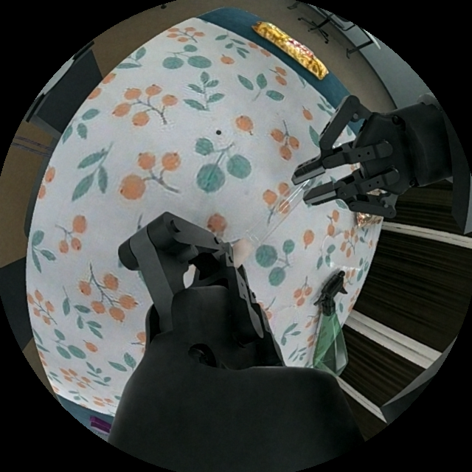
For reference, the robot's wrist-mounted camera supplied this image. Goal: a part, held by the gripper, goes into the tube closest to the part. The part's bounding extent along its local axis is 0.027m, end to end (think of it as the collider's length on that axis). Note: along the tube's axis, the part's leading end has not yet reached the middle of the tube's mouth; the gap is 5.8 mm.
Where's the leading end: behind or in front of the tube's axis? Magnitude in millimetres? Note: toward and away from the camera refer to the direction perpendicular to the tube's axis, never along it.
Unclear from this view: somewhere between 3.0 mm in front and 15.0 mm behind. A closer look or another angle would help.
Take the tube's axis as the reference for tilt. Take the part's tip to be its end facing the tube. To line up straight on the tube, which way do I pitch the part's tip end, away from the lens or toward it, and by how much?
Toward the lens, 7°
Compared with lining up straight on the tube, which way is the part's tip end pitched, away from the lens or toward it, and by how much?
Away from the lens, 7°
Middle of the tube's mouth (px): [253, 238]
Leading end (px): [248, 243]
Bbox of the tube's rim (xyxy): [246, 231, 259, 245]
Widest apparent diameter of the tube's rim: 18 px
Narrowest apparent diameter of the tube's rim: 4 px
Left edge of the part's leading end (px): [242, 237]
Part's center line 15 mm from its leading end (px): [237, 254]
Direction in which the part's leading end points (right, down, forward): [0.70, -0.66, 0.28]
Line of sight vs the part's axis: 72 deg
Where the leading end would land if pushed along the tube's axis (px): [252, 239]
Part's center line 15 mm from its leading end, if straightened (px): [237, 254]
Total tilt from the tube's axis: 7 deg
